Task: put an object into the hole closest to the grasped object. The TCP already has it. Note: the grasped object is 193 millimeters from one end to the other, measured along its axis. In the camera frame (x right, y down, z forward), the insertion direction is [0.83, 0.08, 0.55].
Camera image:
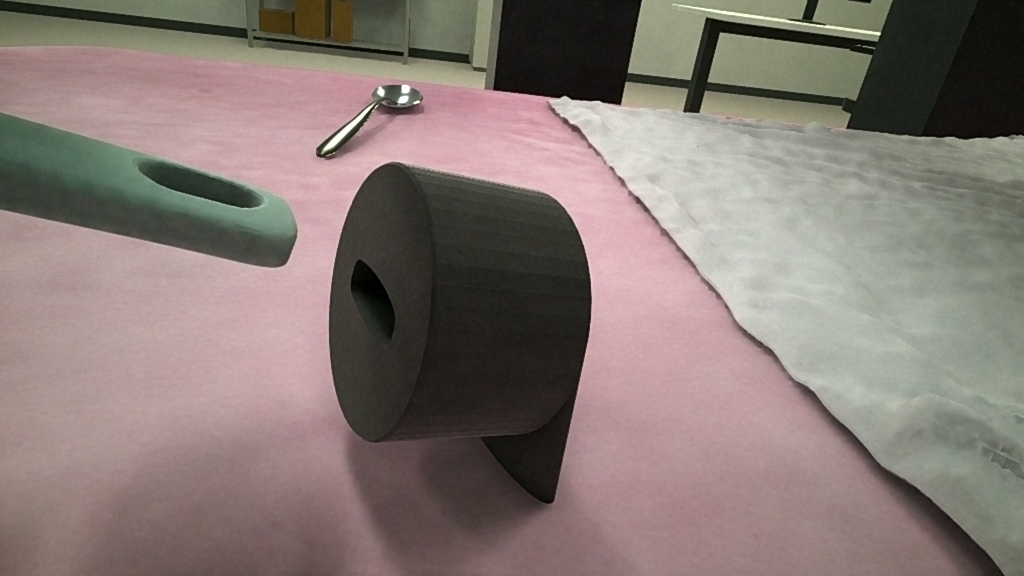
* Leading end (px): (288, 231)
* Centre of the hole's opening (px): (371, 300)
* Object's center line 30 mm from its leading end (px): (68, 172)
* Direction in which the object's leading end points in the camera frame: [0.77, 0.21, 0.60]
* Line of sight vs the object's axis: 73 degrees
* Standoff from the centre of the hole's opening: 0.015 m
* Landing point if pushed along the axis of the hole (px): (374, 241)

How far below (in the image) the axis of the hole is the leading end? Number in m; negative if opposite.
-0.010

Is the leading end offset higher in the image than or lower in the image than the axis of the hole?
Higher

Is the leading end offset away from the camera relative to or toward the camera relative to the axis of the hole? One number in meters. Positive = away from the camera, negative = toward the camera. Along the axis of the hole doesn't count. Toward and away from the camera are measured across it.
0.001

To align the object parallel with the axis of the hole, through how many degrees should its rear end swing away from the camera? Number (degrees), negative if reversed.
4

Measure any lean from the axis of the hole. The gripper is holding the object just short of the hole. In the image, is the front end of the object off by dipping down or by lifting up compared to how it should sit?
down

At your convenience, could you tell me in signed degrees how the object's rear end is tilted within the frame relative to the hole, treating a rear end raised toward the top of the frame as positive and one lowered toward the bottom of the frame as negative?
+8°
